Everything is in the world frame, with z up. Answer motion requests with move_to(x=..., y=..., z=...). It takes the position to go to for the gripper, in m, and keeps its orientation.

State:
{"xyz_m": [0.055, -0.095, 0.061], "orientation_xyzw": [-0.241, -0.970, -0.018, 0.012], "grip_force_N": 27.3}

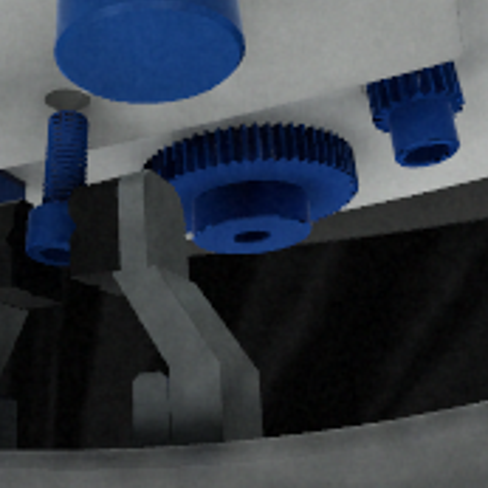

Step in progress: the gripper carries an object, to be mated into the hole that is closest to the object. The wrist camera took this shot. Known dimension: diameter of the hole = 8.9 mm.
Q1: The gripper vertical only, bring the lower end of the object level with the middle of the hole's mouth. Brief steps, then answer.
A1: Now at [0.055, -0.095, 0.061]
Move by [0.000, 0.000, -0.003]
x: 0.055 + 0.000 = 0.055
y: -0.095 + 0.000 = -0.095
z: 0.061 - 0.003 = 0.058
Answer: move_to(x=0.055, y=-0.095, z=0.058)
